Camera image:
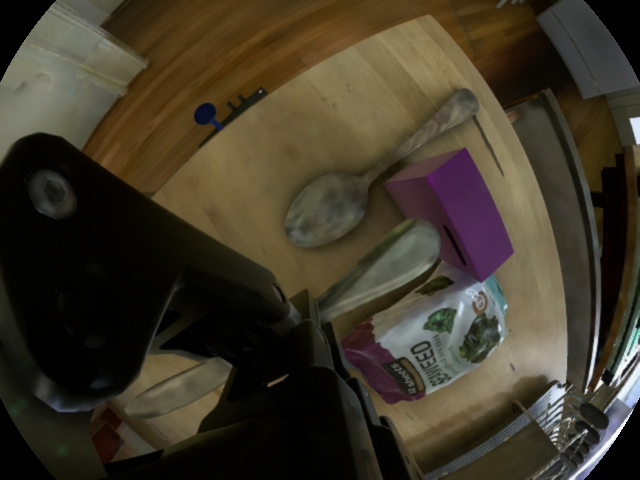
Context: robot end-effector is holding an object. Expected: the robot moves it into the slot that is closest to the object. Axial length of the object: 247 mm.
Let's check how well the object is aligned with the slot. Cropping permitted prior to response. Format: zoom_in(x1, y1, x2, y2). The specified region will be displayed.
zoom_in(240, 110, 470, 340)
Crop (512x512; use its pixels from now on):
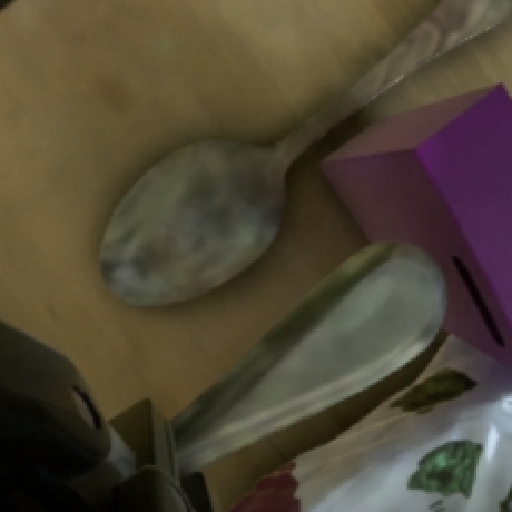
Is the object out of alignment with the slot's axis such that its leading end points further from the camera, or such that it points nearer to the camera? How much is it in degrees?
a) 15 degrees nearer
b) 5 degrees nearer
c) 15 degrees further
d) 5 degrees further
d
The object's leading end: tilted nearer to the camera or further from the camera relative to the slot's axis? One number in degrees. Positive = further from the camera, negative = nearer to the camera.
5
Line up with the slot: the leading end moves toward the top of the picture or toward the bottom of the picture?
down
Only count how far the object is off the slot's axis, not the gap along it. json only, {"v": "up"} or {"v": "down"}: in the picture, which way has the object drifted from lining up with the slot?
{"v": "up"}
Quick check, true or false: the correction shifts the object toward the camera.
False
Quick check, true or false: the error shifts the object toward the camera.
True
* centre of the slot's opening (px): (479, 303)
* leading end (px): (438, 267)
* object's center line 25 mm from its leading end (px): (346, 337)
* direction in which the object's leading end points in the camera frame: [0.82, -0.57, -0.03]
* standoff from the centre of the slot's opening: 6.4 mm
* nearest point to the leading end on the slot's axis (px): (459, 319)
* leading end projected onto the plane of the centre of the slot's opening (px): (460, 250)
